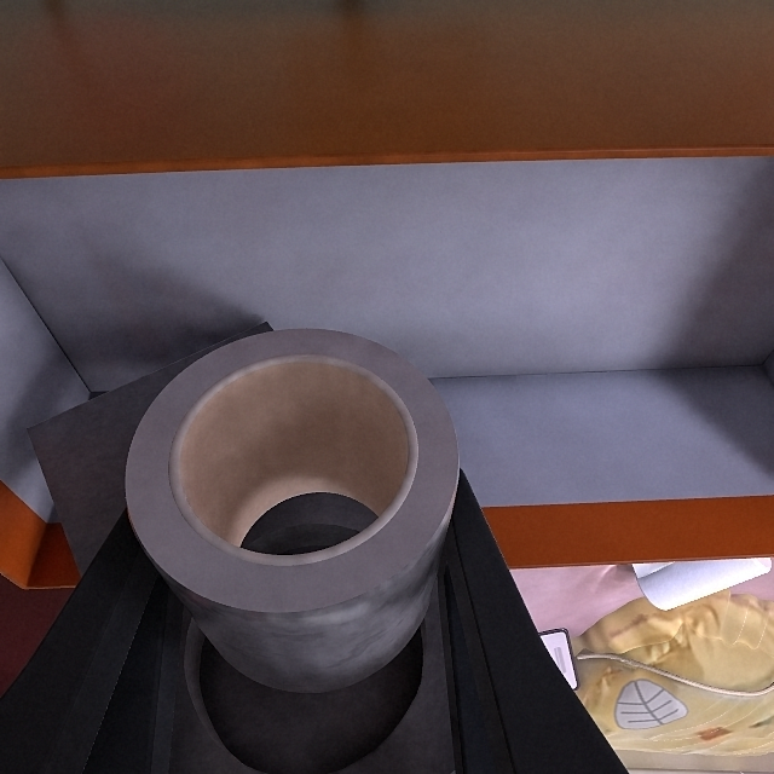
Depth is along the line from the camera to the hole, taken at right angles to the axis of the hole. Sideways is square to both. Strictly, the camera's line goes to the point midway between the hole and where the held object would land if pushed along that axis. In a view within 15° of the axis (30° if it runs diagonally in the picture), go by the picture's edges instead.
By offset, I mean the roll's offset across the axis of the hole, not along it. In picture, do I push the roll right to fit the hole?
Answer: No
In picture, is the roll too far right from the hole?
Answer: Yes
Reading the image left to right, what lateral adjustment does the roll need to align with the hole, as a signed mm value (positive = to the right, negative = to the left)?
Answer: -5.6 mm
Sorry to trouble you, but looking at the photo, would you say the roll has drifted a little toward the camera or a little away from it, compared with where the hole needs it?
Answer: away
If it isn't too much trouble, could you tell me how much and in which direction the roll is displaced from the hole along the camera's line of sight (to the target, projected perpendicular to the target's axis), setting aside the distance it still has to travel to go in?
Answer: 5.8 mm away from the camera
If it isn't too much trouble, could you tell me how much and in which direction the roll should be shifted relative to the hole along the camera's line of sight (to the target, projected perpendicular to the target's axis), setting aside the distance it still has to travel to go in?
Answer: 5.8 mm toward the camera
